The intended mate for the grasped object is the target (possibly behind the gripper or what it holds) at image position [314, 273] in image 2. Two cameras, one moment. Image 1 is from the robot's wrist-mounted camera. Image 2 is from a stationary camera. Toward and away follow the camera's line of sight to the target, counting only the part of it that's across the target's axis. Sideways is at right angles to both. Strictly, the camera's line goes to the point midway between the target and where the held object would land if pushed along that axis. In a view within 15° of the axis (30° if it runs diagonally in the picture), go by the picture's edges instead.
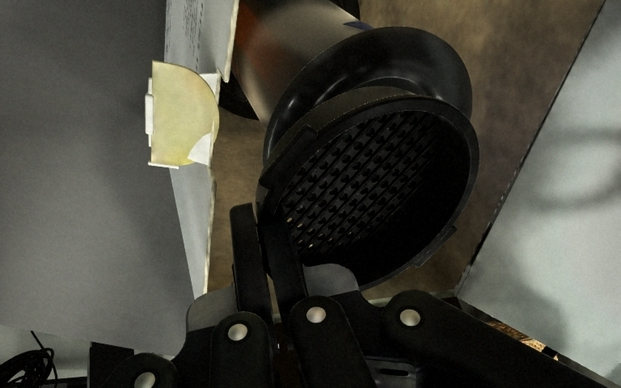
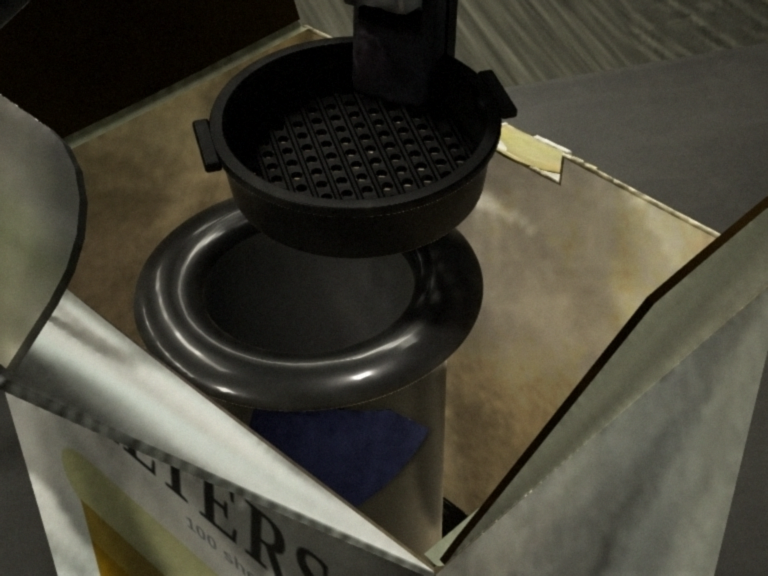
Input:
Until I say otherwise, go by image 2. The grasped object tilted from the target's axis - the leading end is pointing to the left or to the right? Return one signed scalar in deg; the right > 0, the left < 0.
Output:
1

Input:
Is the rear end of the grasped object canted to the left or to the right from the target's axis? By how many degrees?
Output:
1 deg left

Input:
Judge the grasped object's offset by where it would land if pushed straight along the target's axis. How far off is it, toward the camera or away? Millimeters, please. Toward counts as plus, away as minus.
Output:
-14.4 mm

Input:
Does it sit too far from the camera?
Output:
Yes.

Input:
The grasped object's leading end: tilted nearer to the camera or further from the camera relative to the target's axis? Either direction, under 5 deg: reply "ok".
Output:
ok

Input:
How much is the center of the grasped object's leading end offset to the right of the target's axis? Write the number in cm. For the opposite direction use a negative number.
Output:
1.11

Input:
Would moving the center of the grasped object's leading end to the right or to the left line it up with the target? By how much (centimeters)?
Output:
1.11 cm left
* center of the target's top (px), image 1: [376, 144]
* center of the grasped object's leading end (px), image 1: [350, 180]
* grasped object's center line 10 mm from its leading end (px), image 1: [364, 198]
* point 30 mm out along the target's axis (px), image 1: [420, 191]
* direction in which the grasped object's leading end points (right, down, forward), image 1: [-0.35, -0.57, 0.74]
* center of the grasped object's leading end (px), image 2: [356, 173]
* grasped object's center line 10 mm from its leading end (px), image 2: [354, 138]
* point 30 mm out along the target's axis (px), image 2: [307, 169]
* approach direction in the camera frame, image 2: [0.02, 0.76, 0.65]
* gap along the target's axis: 1.80 cm
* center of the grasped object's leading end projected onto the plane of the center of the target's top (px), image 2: [358, 233]
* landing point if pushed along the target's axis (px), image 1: [329, 151]

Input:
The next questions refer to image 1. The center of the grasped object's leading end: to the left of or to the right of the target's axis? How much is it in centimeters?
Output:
1.43 cm left
